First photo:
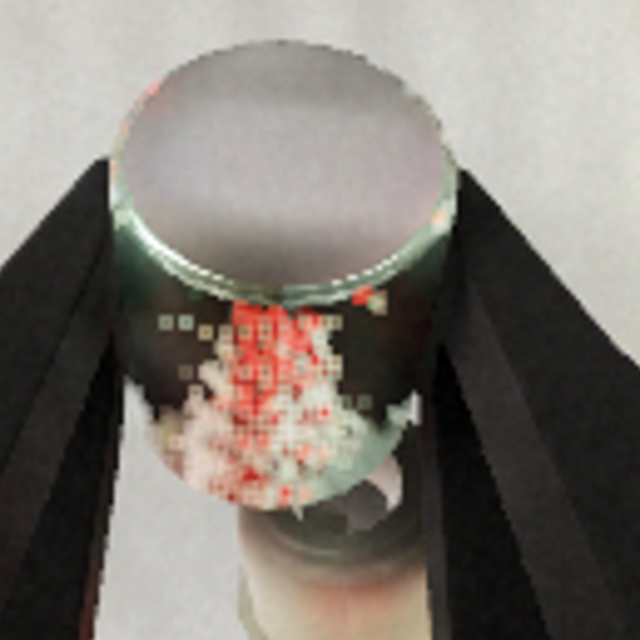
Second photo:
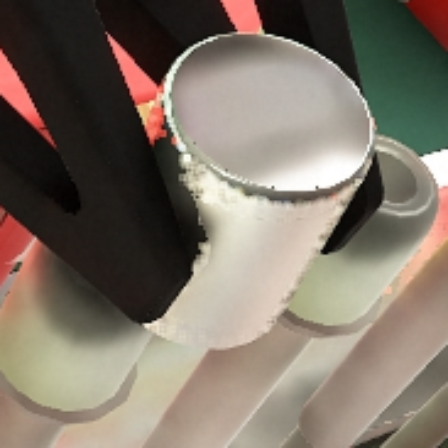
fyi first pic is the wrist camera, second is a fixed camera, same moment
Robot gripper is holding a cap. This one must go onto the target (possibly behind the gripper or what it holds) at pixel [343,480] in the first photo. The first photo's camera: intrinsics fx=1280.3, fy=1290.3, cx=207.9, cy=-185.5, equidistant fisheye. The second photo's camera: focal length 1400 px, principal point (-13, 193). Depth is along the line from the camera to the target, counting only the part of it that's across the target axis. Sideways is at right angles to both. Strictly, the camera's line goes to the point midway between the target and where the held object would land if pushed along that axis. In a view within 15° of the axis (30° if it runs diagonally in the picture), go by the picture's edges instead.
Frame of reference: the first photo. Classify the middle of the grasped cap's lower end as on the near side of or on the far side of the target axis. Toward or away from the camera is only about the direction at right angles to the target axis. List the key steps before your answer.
The first photo: bottom at (271, 382), target at (343, 480)
The second photo: bottom at (196, 265), target at (116, 246)
Let g be the gap along the axis, d the offset away from the first photo's camera, and s the offset to the right in the first photo
s ≈ -5.3 mm
In the first photo it looks 9.6 mm out along the axis: 0.44 g + 0.9 d + 0.05 s = 9.6
In the second photo it looks 2.6 mm out along the axis: 0.67 g - 0.38 d - 0.63 s = 2.6
Solving: g = 4.0 mm, d = 9.0 mm
Final answer: far side

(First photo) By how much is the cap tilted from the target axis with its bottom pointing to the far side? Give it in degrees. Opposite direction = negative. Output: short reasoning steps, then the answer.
If it were straight, the cap would be seen about 31° from end-on
It's seen about 31° from end-on
Its rear end leans 31 - 31 = 0°
Final answer: 0

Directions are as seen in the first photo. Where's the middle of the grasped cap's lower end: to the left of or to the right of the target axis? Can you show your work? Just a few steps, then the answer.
Bottom at (271, 382), target at (343, 480)
Gap along the axis ≈ 4.0 mm
Pushed straight on, it lands at (275, 404)
Its miss has a component of 59.0 px left
Scale that way ≈ 11.05 px/mm
Offset = 59.0 / 11.05 = 5.3 mm
Final answer: left

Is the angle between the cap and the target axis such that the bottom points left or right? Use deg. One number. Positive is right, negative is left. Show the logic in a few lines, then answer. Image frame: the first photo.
Bottom at (271, 382)
30 mm back along its center line: (283, 174)
If it were straight, that would be at (239, 175)
The difference has a component of 43.8 px right
At about 13.67 px/mm, that's 43.8 / 13.67 = 3.2 mm
Its rear end leans asin(3.2 / 30) = 6° that way, so its bottom points left
Final answer: -6

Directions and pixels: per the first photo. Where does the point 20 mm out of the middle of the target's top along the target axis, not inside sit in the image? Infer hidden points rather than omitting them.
(335, 368)

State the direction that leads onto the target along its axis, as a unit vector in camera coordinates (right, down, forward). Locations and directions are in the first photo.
[0.12, 0.82, 0.56]

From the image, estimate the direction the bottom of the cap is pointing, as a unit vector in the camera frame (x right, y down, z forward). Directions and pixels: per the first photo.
[0.01, 0.83, 0.56]

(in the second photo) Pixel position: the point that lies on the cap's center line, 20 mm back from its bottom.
(240, 173)

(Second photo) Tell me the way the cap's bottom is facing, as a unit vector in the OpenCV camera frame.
[-0.15, 0.60, 0.79]

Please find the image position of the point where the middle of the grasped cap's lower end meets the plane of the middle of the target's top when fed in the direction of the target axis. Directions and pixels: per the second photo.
(185, 282)

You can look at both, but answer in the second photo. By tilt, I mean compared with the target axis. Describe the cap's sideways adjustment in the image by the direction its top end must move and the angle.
Right, 4°

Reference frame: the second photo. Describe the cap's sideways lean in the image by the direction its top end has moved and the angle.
Left, 4°
